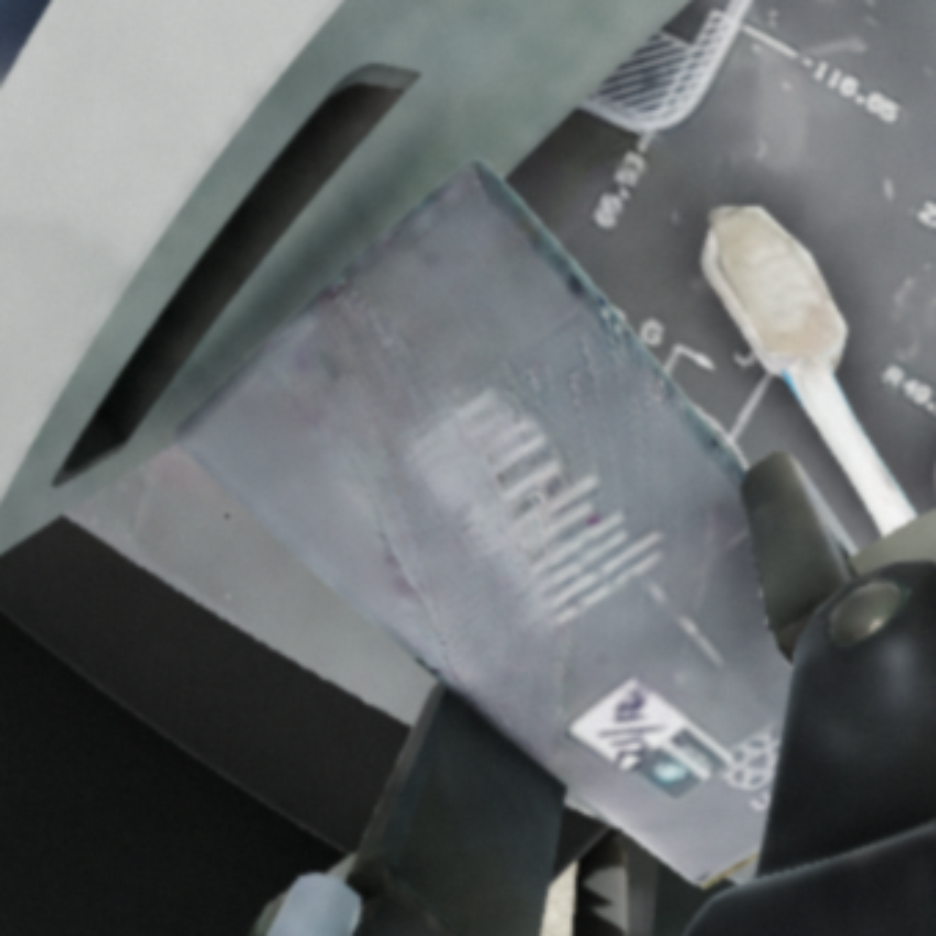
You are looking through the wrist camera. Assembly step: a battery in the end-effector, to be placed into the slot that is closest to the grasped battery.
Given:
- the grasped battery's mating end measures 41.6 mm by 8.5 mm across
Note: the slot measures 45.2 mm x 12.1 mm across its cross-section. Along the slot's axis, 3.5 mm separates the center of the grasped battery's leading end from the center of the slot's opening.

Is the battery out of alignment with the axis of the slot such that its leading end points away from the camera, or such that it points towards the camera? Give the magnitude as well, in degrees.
towards, 12°

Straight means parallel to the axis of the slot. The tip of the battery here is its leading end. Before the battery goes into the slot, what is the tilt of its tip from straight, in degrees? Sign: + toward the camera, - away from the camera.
+12°

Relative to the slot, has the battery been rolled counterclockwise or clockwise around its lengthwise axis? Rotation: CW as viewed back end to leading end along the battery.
clockwise

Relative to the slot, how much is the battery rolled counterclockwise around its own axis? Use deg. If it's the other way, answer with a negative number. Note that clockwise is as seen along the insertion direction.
-11

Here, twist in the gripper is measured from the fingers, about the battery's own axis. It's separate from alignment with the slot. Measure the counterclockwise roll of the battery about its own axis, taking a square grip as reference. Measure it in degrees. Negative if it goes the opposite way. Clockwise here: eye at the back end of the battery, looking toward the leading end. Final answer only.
-7

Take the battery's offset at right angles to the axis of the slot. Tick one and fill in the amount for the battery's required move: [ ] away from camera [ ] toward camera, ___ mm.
Toward camera, 12 mm

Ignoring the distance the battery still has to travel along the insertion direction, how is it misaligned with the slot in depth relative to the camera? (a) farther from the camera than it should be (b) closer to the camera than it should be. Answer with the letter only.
a

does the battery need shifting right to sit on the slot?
no

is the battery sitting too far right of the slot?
yes

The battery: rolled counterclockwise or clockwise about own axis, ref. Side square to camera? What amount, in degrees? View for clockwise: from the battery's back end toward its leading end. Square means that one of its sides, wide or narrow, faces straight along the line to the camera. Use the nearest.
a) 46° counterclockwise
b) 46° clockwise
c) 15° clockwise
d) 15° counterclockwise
d
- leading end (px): (311, 292)
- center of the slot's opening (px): (206, 295)
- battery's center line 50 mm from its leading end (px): (626, 621)
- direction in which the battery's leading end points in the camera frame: [-0.65, -0.68, -0.33]
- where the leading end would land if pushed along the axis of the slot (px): (287, 267)
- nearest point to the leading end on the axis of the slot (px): (233, 324)
